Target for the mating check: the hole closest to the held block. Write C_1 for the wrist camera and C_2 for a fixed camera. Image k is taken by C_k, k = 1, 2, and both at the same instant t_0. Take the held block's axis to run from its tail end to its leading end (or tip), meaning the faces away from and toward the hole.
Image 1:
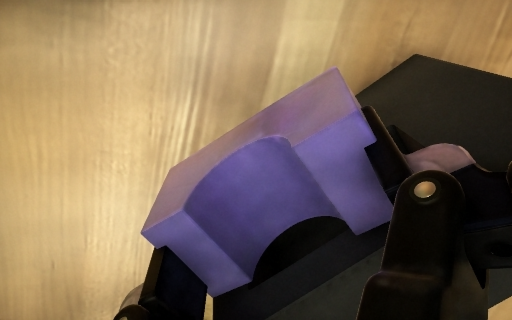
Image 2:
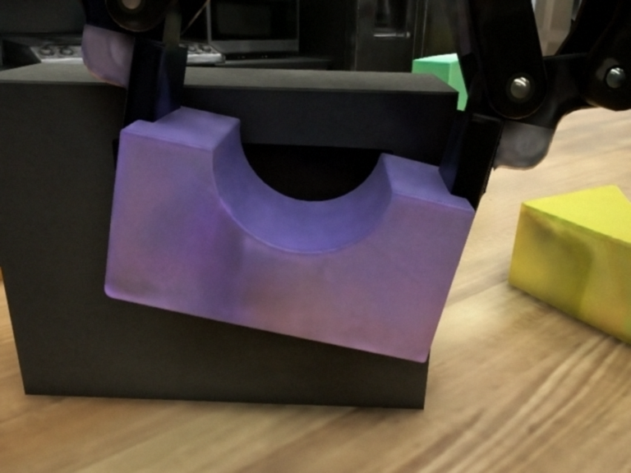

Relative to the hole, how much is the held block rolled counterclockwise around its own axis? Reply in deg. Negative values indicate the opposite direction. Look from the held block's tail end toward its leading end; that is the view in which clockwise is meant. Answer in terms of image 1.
-11

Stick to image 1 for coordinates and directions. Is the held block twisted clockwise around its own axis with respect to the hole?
Yes

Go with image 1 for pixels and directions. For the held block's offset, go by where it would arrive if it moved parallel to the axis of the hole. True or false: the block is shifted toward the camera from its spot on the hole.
True

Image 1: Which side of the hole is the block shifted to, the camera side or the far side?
The camera side, 3 mm.

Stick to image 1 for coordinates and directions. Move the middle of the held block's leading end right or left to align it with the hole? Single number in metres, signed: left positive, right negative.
-0.012

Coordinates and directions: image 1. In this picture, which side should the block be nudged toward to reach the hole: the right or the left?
It should be nudged toward the right.

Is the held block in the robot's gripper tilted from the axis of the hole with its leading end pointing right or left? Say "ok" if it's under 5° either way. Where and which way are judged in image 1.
ok

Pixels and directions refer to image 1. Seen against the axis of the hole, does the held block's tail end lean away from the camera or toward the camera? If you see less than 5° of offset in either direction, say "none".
none
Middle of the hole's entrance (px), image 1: (326, 200)
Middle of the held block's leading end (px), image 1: (300, 219)
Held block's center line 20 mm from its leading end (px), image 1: (270, 181)
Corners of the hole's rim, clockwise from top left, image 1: (240, 225), (391, 123), (451, 164), (248, 293)
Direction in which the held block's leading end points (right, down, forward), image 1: [0.57, 0.72, 0.40]
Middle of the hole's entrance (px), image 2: (252, 213)
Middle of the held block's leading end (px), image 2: (292, 203)
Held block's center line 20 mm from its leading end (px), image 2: (286, 227)
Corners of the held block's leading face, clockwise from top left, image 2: (166, 101), (446, 164), (406, 294), (149, 239)
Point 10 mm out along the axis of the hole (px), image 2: (247, 225)
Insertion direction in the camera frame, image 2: [0.03, -0.37, 0.93]
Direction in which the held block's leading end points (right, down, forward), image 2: [0.04, -0.35, 0.93]
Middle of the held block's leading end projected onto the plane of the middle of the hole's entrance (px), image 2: (293, 201)
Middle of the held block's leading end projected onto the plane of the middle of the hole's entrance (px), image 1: (303, 223)

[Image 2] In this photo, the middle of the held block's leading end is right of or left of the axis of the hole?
Right

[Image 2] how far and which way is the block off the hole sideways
10 mm right
